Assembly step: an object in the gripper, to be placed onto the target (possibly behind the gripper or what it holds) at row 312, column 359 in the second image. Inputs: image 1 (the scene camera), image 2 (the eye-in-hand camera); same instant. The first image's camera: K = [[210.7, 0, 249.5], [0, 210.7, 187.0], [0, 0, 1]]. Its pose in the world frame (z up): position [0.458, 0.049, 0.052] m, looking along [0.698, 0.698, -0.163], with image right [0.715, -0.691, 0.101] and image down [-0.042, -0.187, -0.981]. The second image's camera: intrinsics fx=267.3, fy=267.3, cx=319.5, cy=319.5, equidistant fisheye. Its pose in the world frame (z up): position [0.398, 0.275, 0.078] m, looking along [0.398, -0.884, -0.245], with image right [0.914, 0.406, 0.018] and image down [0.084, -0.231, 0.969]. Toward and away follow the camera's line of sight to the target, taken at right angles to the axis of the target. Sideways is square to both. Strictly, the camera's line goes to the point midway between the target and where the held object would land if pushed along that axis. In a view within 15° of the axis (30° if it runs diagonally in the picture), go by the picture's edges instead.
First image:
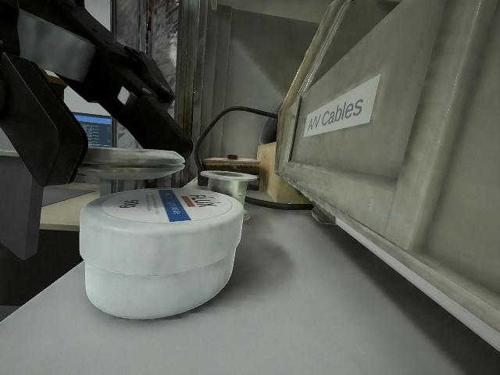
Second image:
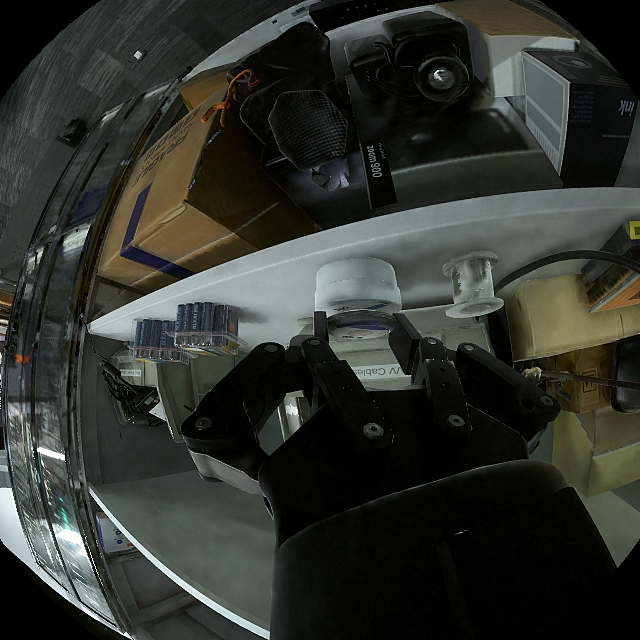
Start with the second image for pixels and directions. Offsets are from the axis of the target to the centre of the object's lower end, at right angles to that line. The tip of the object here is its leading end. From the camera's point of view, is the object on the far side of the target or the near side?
The near side
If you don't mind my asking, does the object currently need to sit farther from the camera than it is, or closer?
farther
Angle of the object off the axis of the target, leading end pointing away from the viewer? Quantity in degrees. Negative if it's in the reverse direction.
+2
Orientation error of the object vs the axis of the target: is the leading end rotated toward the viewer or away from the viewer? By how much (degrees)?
2 deg away
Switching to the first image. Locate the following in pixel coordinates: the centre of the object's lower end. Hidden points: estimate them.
[130, 175]
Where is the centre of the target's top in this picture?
[174, 200]
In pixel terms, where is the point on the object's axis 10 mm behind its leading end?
[129, 150]
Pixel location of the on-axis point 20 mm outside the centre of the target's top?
[176, 149]
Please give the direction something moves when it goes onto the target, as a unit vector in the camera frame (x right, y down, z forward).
[-0.10, 0.98, 0.16]
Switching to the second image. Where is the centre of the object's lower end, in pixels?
[359, 315]
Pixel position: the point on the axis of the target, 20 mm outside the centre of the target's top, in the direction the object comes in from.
[361, 341]
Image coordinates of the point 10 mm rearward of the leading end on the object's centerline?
[360, 332]
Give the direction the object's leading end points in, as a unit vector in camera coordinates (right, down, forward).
[0.00, -0.96, 0.28]
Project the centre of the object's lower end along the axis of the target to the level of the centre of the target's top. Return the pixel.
[358, 303]
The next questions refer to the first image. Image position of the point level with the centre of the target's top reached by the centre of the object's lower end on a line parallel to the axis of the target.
[129, 193]
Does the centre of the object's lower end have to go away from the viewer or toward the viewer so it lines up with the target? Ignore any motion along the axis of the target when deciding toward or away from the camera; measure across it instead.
Toward
